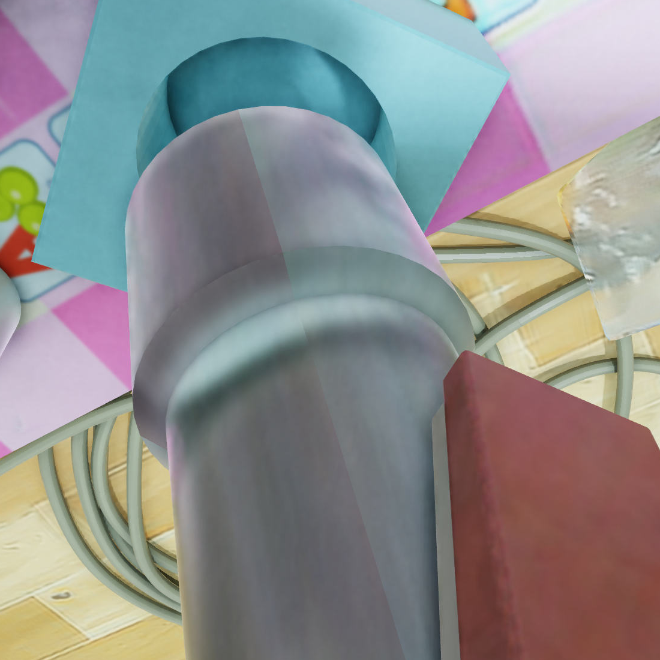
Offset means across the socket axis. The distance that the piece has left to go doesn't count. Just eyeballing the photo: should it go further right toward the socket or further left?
It should go further left.

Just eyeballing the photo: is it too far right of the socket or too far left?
It's too far right.

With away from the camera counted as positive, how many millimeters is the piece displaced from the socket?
2.3 mm

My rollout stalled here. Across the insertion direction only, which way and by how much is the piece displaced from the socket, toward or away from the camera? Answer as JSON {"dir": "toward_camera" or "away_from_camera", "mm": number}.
{"dir": "away_from_camera", "mm": 2.3}

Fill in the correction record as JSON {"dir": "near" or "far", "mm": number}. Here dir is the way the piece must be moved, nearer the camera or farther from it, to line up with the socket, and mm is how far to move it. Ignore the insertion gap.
{"dir": "near", "mm": 2.3}

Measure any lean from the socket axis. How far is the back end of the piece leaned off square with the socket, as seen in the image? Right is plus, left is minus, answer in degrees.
12°

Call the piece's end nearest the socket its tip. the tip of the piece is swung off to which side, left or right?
left

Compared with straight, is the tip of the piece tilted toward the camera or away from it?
The tip is tilted 4° toward the camera.

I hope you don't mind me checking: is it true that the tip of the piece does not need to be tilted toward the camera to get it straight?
Yes
